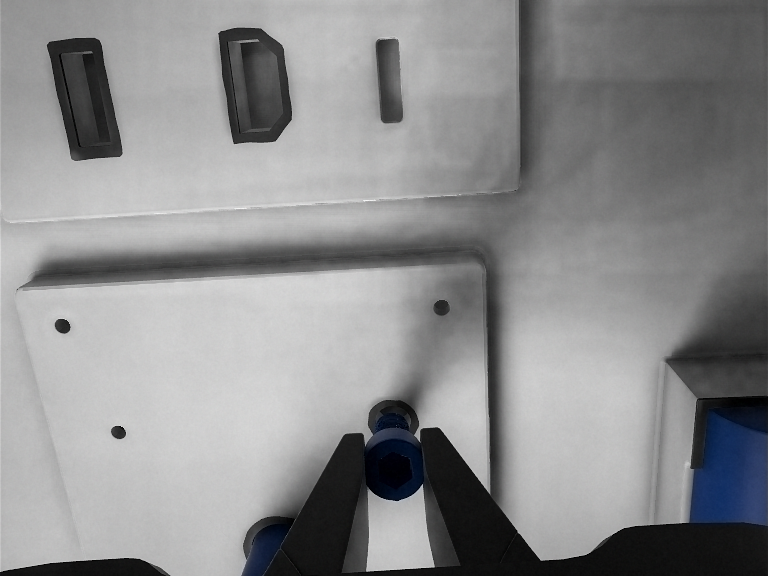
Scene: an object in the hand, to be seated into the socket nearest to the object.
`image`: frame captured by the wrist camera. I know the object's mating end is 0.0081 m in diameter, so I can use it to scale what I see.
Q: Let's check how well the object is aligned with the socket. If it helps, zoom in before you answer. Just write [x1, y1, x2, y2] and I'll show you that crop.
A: [290, 410, 440, 560]
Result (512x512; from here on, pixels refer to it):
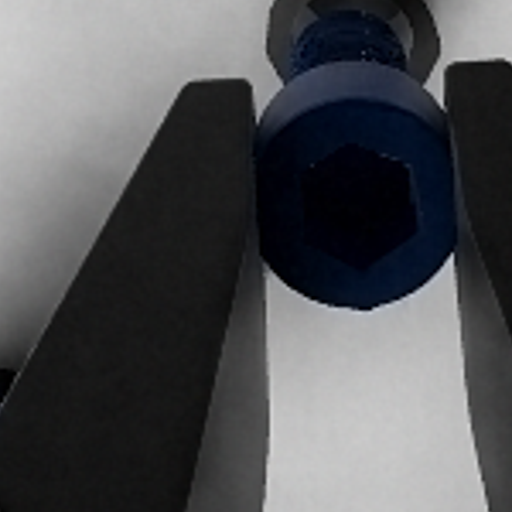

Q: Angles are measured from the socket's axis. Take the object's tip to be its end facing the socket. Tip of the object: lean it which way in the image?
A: Right

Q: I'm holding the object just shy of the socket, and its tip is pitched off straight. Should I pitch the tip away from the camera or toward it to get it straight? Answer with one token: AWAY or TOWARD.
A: TOWARD

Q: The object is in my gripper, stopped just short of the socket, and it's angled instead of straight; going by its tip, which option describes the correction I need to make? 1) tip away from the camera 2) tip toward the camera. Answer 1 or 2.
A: 2

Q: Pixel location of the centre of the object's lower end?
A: (347, 64)

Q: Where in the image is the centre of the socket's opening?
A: (351, 40)

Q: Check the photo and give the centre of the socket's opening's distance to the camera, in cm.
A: 16.3 cm

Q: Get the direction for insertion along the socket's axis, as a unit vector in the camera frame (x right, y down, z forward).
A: [0.05, -0.32, 0.95]

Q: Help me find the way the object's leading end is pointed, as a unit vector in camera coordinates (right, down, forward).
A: [0.00, -0.08, 1.00]

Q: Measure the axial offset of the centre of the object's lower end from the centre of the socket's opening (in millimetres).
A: 3.1 mm

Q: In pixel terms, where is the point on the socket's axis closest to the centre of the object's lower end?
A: (350, 63)

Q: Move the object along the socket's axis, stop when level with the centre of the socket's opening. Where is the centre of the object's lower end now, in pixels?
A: (349, 41)
